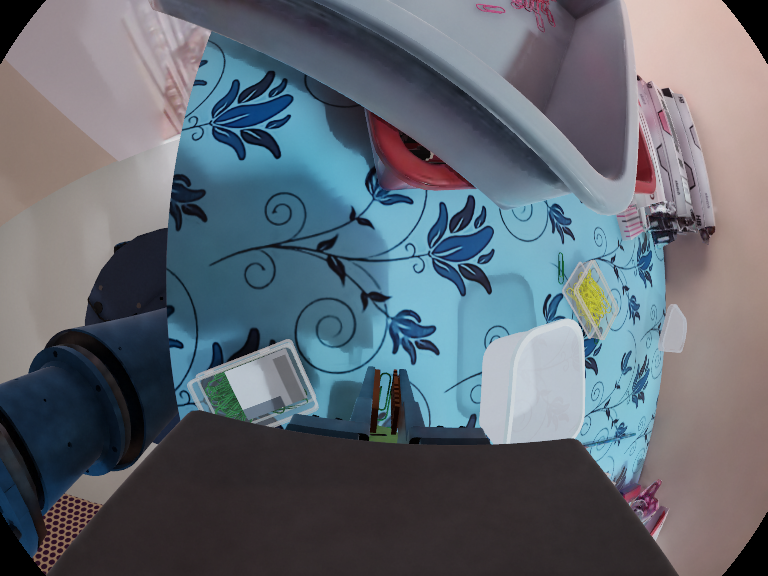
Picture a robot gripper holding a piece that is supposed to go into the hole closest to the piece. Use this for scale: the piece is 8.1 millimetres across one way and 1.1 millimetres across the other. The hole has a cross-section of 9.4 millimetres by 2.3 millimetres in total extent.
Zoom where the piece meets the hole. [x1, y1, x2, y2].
[340, 360, 440, 460]
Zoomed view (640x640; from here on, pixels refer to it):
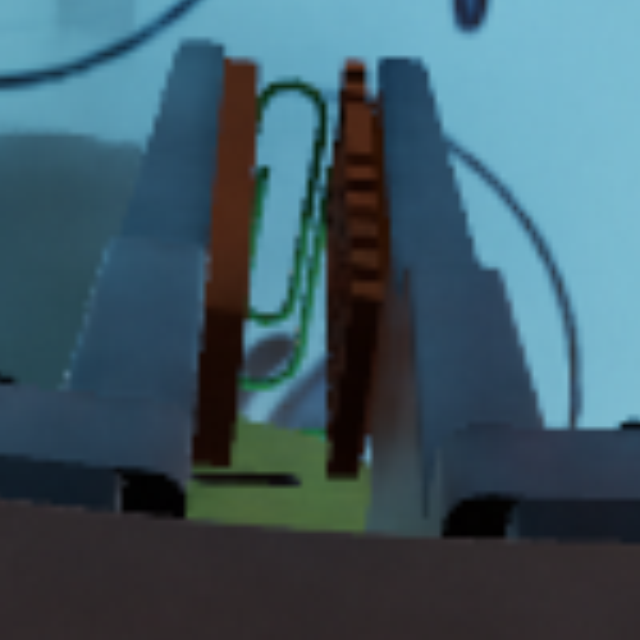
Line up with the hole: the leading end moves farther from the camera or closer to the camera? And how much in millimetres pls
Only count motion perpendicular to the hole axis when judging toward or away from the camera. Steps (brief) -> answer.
Leading end at (251, 390), hole at (244, 478)
Gap along the axis ≈ 10.1 mm
Pushed straight in, it lands at (233, 490)
Its miss has a component of 13.6 px closer to the camera
Scale that way ≈ 4.4 px/mm
Offset = 13.6 / 4.4 = 3.1 mm
Answer: farther, 3.1 mm
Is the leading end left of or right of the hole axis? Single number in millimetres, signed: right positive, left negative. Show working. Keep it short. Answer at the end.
Leading end at (251, 390), hole at (244, 478)
Gap along the axis ≈ 10.1 mm
Pushed straight in, it lands at (233, 490)
Its miss has a component of 9.4 px left
Scale that way ≈ 11.15 px/mm
Offset = 9.4 / 11.15 = 0.8 mm
Answer: -0.8
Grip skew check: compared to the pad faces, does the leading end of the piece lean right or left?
left
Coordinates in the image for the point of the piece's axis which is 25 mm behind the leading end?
(296, 128)
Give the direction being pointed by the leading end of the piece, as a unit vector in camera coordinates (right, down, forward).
[-0.16, 0.99, -0.01]
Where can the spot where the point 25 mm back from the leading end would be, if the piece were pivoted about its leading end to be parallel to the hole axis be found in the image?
(298, 125)
